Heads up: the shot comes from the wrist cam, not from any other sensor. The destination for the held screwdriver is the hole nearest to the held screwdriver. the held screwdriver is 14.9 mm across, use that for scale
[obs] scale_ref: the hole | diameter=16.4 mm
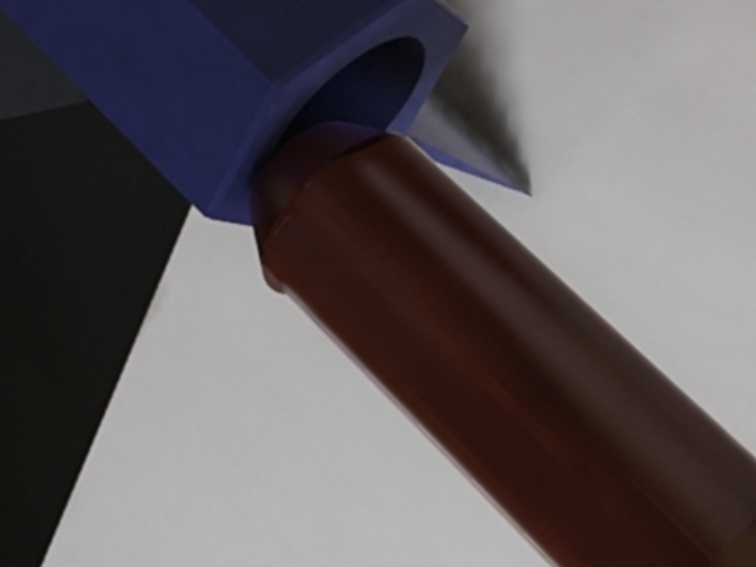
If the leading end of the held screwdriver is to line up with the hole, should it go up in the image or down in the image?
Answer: up
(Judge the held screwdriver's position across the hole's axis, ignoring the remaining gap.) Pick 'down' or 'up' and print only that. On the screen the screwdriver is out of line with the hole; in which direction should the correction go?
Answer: up
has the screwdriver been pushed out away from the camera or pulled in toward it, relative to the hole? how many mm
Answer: pulled in toward the camera, 2.8 mm
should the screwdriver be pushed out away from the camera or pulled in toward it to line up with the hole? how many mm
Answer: pushed out away from the camera, 2.8 mm
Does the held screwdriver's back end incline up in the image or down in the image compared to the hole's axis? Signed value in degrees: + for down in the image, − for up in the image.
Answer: -0.7
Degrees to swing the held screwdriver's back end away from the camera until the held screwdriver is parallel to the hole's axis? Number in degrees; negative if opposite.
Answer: +10.7
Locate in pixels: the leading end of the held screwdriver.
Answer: (296, 167)
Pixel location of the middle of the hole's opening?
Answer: (347, 118)
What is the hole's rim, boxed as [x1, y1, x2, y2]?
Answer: [265, 36, 425, 196]
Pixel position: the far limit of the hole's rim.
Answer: (371, 144)
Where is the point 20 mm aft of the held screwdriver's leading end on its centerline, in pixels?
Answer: (474, 340)
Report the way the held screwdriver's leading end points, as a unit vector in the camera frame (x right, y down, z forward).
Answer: [-0.70, -0.59, 0.40]
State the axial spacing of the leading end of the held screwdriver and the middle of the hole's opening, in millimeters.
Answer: 1.0 mm
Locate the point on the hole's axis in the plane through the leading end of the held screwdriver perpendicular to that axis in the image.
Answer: (356, 126)
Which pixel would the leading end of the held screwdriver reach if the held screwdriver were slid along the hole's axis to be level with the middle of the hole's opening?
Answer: (287, 158)
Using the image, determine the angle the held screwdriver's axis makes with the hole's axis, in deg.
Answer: 10.8°
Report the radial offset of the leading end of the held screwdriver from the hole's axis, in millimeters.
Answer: 6.1 mm
